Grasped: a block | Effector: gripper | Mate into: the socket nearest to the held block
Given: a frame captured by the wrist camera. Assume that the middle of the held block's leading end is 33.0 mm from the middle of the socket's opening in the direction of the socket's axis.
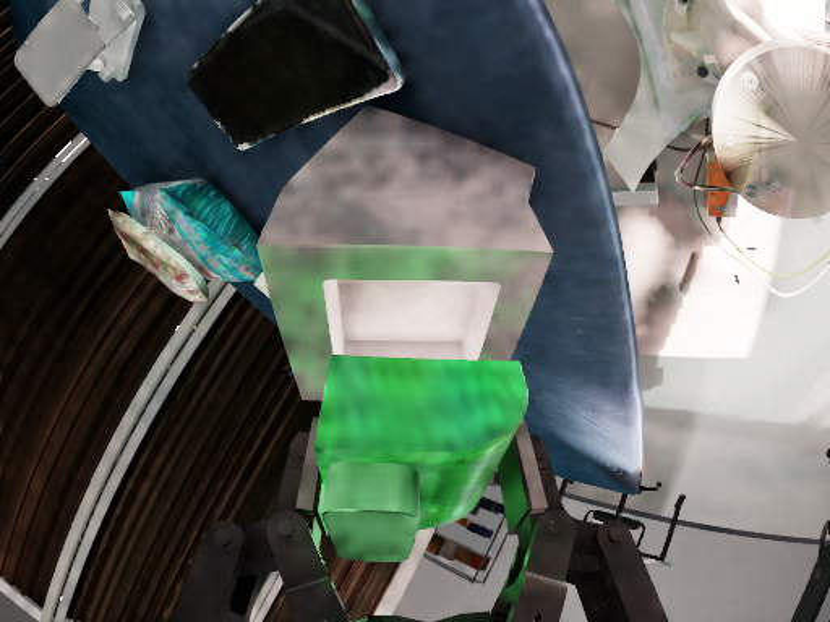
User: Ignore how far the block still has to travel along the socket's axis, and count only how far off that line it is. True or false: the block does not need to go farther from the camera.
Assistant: True
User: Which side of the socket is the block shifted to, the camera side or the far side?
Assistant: The far side, 4.1 mm.
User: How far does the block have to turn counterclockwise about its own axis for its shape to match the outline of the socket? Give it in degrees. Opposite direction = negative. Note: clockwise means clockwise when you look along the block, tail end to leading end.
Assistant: 1
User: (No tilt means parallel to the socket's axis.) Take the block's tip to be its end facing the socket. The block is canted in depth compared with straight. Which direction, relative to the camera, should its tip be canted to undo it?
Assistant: Toward the camera
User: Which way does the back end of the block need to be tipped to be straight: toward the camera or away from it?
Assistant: The back end needs to be tipped away from the camera.
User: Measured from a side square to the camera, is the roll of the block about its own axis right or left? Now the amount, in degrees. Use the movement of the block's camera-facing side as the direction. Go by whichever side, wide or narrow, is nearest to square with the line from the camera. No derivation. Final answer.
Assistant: 6 deg right
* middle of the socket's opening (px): (408, 342)
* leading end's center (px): (419, 417)
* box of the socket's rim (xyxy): [322, 278, 502, 386]
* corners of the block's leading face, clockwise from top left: (329, 350), (521, 358), (480, 459), (343, 455)
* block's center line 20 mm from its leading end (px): (420, 463)
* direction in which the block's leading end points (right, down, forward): [-0.02, -0.63, 0.77]
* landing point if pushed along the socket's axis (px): (415, 348)
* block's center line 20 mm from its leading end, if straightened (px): (421, 466)
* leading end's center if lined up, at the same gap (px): (411, 412)
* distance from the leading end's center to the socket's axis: 5.0 mm
